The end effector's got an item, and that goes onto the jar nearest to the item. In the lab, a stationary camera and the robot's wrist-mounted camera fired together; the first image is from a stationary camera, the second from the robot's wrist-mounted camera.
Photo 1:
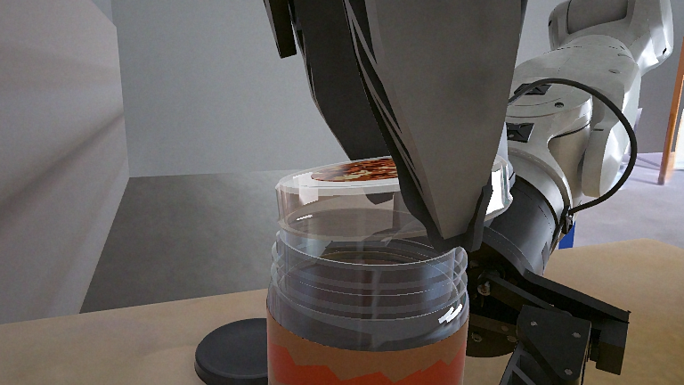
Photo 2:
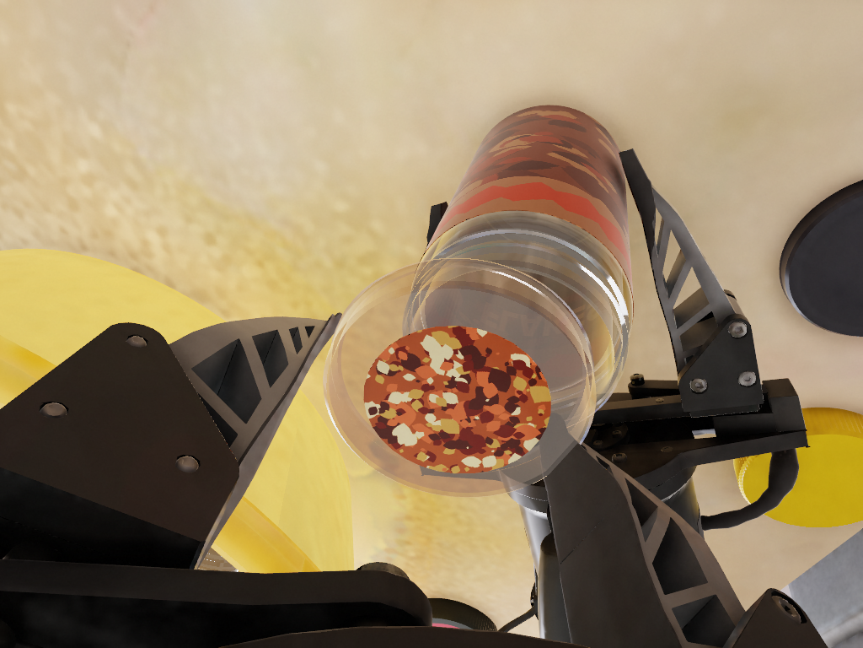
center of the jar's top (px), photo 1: [369, 231]
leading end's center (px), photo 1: [391, 208]
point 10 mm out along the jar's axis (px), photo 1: [370, 200]
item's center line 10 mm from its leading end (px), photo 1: [388, 174]
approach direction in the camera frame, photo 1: [-0.02, 0.97, 0.23]
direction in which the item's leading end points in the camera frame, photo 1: [0.12, 0.98, 0.17]
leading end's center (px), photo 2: [459, 374]
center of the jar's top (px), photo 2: [507, 358]
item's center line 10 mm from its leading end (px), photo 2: [456, 400]
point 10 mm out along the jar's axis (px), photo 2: [502, 383]
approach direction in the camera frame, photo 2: [0.24, -0.57, 0.78]
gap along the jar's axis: 10.2 mm
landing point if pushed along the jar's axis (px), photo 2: [466, 350]
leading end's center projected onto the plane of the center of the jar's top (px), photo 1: [390, 241]

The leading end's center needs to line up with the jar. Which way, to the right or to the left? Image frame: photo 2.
right

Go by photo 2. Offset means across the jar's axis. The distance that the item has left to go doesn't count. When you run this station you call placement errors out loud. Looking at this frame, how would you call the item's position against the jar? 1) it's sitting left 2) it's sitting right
1

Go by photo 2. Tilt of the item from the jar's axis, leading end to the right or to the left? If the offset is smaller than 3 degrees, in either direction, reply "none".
left

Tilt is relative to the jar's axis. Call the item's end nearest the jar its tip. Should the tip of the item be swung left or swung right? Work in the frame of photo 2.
It should be swung right.

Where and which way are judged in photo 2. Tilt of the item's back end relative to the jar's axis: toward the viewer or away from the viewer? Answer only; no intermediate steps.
toward
